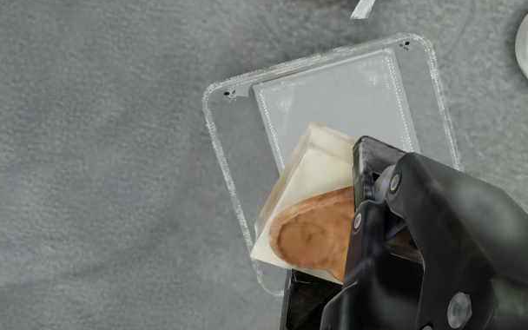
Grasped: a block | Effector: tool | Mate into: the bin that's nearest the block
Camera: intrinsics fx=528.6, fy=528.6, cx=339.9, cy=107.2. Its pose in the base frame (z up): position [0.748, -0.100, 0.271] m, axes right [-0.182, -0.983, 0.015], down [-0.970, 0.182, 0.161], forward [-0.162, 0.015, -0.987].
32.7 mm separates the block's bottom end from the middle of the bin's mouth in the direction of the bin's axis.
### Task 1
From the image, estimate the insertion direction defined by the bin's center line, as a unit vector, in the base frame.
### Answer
[0.00, 0.00, -1.00]
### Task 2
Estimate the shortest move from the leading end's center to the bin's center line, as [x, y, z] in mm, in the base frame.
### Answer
[1.1, -0.3, 0.0]
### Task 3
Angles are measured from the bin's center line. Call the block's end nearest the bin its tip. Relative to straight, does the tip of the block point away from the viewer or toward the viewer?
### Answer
toward
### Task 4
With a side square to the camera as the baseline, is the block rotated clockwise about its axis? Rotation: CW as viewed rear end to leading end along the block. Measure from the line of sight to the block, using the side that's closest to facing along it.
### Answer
Yes
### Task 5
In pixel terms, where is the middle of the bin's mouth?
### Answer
[342, 169]
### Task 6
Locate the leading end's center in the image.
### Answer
[343, 197]
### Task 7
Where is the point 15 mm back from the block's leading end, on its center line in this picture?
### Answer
[345, 224]
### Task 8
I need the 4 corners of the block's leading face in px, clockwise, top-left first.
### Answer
[309, 119], [436, 170], [372, 262], [254, 223]
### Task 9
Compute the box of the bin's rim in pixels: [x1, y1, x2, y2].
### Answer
[204, 33, 473, 295]
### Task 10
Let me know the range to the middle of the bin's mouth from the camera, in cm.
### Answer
23.1 cm
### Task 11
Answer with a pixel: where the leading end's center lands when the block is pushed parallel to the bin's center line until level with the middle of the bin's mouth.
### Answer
[342, 172]
